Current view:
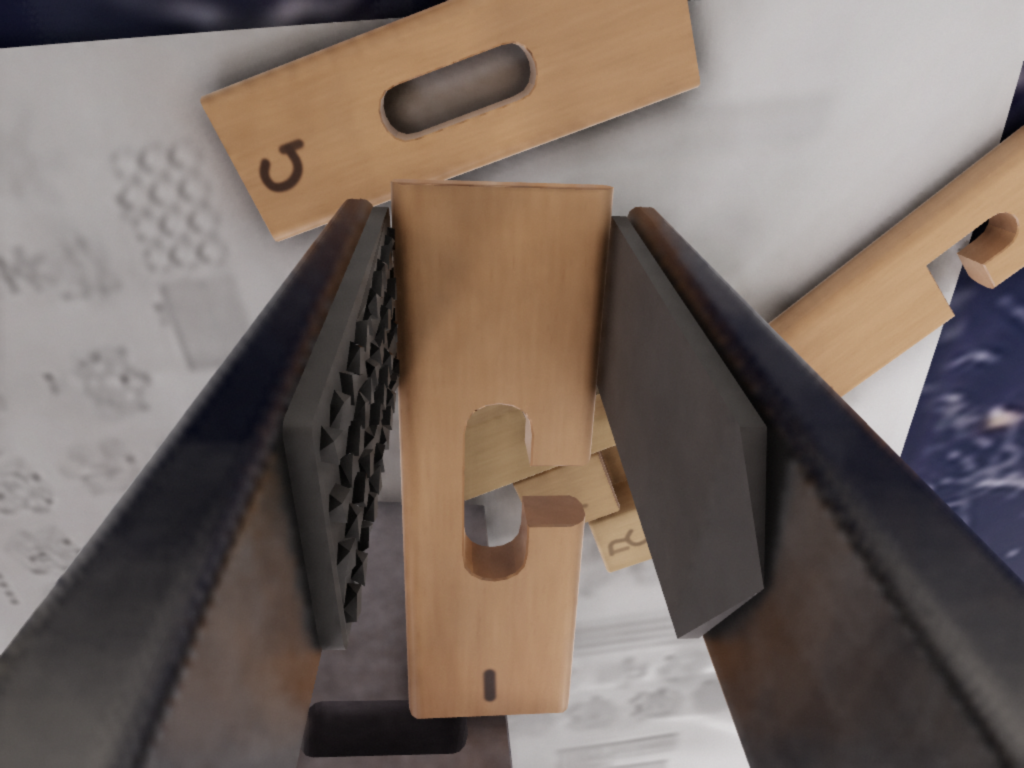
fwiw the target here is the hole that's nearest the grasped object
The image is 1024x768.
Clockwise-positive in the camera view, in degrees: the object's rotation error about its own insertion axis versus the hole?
2°
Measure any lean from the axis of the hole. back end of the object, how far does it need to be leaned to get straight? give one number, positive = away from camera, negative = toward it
-7°
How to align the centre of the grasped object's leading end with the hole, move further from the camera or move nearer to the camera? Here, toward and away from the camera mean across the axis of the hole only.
nearer
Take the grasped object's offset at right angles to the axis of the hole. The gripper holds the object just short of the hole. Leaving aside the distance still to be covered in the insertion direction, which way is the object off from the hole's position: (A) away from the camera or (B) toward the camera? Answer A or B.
A
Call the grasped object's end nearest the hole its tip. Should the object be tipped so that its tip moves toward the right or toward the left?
Its tip should move toward the left.
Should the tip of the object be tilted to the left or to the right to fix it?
The tip should be tilted to the left.
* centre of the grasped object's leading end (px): x=489, y=696
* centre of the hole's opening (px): x=386, y=726
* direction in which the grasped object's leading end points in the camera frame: [-0.03, 0.93, 0.36]
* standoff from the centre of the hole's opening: 10.5 mm
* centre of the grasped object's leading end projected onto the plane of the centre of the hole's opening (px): x=482, y=731
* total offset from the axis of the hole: 18.4 mm
